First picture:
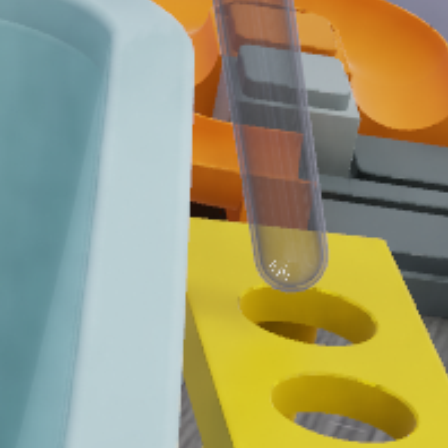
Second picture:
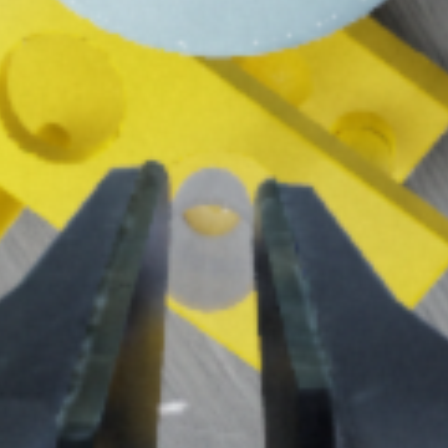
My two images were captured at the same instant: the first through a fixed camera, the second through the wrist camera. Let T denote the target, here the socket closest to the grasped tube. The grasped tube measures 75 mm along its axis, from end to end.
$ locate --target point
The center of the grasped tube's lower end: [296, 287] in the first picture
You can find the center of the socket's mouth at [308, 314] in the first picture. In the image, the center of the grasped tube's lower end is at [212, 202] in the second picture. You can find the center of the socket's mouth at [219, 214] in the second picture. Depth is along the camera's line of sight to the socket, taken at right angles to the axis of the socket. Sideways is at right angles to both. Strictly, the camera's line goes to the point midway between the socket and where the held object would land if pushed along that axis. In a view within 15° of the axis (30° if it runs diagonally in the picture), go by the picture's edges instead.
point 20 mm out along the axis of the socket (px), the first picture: [332, 196]
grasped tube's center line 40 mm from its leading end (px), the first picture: [261, 53]
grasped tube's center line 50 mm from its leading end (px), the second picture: [210, 232]
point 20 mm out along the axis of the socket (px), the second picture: [198, 264]
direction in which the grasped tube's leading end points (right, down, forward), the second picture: [-0.01, -0.02, 1.00]
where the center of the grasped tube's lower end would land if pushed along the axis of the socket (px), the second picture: [218, 190]
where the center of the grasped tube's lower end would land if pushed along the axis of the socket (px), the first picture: [289, 318]
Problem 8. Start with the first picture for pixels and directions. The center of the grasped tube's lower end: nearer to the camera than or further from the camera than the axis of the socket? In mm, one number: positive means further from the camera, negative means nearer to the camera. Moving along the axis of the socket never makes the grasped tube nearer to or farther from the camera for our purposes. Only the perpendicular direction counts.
-3.4
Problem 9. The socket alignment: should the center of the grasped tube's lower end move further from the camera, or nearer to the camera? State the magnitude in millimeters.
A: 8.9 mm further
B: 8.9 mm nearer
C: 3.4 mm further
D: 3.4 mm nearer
C
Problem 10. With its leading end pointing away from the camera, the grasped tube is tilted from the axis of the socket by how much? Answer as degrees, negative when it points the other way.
+8
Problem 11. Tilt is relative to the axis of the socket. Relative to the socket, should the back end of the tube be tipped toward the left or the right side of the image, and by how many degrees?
Toward the right side, 18 degrees
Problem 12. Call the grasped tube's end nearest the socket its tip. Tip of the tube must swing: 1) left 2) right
1
